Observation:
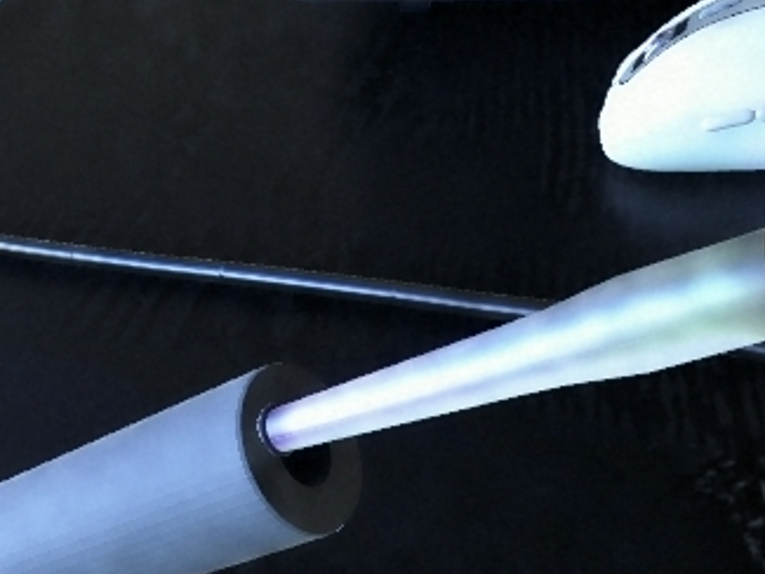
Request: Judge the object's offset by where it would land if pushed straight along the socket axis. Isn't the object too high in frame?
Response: Yes
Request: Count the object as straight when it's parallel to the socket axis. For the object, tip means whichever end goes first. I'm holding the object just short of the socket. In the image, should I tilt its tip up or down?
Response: Down
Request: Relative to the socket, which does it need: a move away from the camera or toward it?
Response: away
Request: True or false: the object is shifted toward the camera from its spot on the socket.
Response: True
